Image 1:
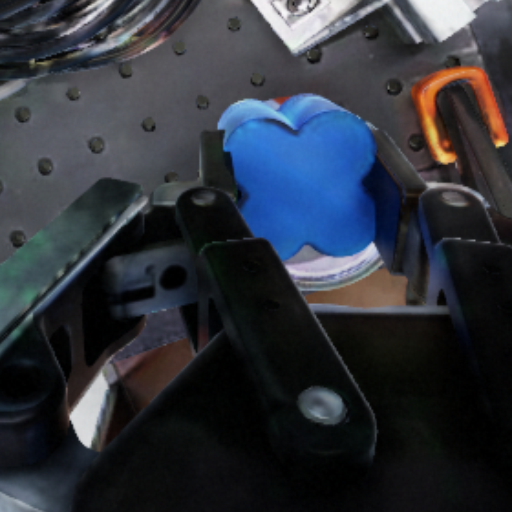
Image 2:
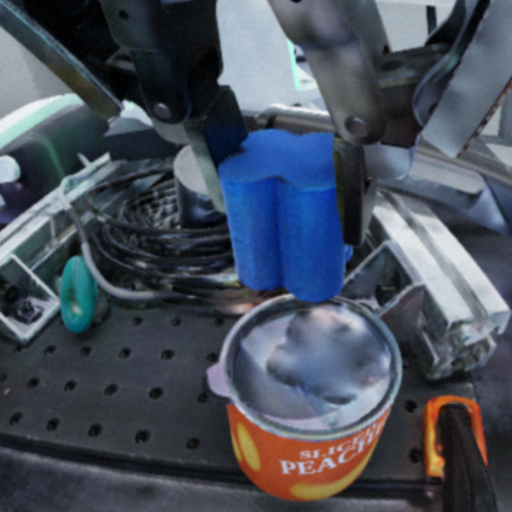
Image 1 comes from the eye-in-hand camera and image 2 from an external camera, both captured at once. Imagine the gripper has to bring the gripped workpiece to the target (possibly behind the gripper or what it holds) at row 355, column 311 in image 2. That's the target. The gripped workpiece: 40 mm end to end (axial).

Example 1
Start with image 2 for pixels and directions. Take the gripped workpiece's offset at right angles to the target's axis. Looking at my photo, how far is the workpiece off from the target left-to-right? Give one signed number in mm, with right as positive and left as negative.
-7 mm

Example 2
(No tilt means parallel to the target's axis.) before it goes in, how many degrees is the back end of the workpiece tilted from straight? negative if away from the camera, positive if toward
+2°

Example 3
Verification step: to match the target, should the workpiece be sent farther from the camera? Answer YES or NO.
NO

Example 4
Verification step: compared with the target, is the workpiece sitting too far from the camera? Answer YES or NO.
YES
